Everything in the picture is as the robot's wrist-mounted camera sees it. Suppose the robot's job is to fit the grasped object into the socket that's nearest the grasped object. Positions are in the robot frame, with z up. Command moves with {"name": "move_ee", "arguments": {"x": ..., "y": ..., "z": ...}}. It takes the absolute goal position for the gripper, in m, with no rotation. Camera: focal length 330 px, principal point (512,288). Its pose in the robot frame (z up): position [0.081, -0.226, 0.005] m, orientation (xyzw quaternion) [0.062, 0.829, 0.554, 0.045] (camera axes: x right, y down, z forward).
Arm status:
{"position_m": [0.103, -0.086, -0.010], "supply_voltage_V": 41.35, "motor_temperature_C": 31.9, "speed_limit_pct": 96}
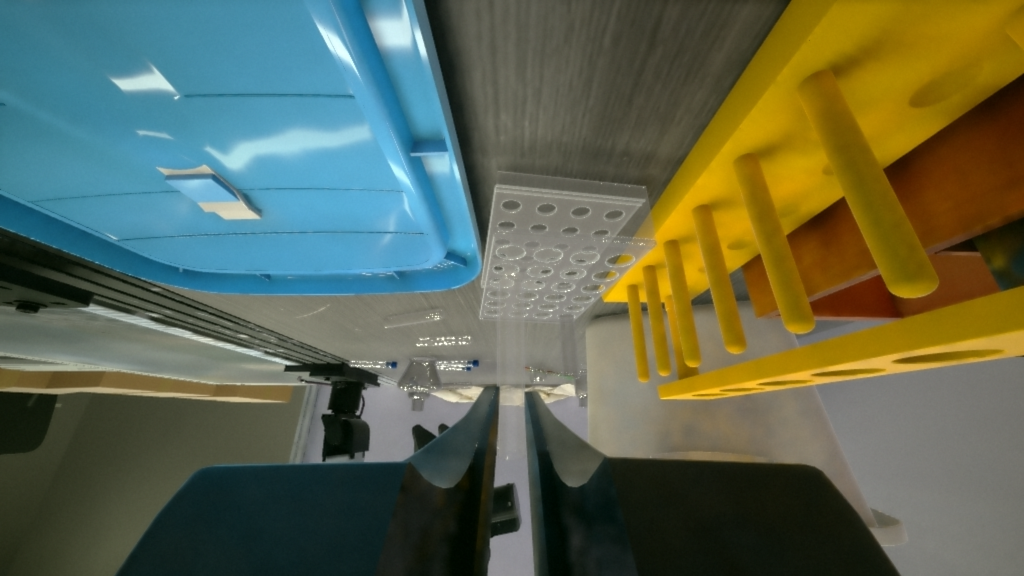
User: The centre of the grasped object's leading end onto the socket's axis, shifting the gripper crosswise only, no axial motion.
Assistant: {"name": "move_ee", "arguments": {"x": 0.104, "y": -0.080, "z": -0.010}}
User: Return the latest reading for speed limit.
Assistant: 96%
